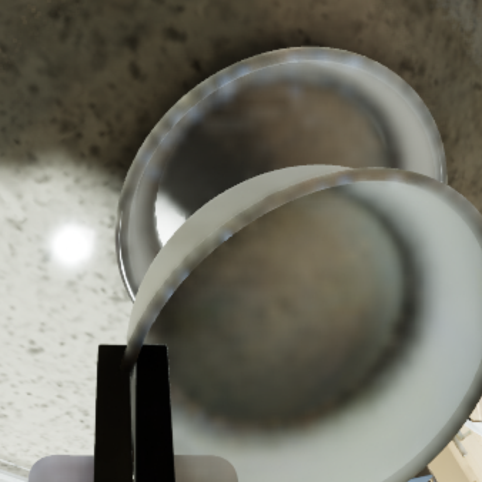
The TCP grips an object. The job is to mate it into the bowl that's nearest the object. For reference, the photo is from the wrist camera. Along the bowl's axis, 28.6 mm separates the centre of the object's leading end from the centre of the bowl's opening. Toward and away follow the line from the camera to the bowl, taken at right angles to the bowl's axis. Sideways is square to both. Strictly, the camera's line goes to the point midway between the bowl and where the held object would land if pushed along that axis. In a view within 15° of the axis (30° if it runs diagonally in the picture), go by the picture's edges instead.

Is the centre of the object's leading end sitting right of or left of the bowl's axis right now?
Left
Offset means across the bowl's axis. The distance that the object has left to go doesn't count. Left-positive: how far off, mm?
19 mm
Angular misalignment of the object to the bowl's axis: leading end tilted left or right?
Left
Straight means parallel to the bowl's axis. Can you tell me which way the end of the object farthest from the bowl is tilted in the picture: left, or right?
Right
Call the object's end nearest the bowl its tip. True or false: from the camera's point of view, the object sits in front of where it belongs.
False
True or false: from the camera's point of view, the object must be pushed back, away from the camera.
False
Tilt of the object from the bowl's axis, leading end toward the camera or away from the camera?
Away
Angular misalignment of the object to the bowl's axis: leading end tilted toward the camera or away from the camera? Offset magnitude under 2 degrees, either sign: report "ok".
Away
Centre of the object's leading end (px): (287,319)
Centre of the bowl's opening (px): (301,234)
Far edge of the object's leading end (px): (341,398)
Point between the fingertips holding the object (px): (132,371)
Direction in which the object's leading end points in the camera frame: [-0.13, -0.25, 0.96]
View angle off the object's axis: 35 degrees
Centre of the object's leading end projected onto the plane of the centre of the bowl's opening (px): (262,270)
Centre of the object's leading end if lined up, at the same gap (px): (334,279)
